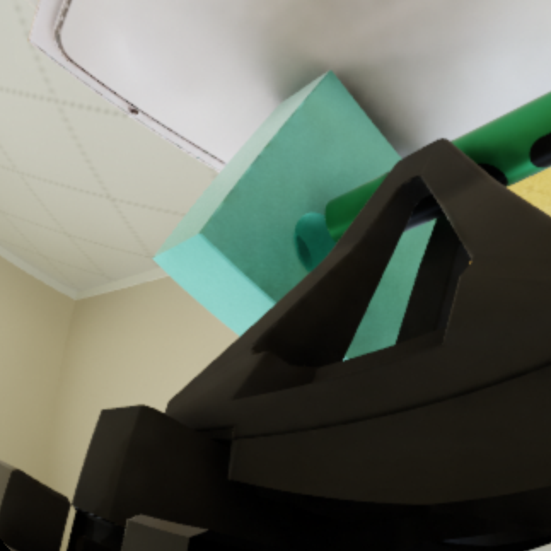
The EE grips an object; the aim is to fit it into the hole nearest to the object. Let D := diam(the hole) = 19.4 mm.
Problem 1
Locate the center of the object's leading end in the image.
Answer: (342, 225)
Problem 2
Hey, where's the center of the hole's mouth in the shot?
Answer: (321, 246)
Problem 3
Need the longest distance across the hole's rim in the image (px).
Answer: 71
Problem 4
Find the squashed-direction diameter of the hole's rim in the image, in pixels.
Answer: 49
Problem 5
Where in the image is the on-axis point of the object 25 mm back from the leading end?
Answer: (414, 193)
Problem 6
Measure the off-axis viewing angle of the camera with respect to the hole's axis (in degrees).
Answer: 45
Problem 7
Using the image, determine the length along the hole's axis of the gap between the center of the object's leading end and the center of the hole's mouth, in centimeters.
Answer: 0.47
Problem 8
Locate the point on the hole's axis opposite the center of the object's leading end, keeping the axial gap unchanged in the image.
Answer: (332, 241)
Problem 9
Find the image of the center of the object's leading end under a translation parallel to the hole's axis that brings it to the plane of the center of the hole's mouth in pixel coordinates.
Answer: (331, 230)
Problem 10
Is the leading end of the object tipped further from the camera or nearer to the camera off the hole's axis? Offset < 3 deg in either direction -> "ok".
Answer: nearer
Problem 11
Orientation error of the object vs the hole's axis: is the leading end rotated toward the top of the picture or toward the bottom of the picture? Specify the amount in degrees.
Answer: 1 deg down
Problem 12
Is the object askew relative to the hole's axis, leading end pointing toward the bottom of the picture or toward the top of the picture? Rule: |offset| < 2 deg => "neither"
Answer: neither
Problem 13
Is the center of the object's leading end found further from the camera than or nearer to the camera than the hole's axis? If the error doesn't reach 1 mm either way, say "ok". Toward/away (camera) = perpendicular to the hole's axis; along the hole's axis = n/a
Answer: further
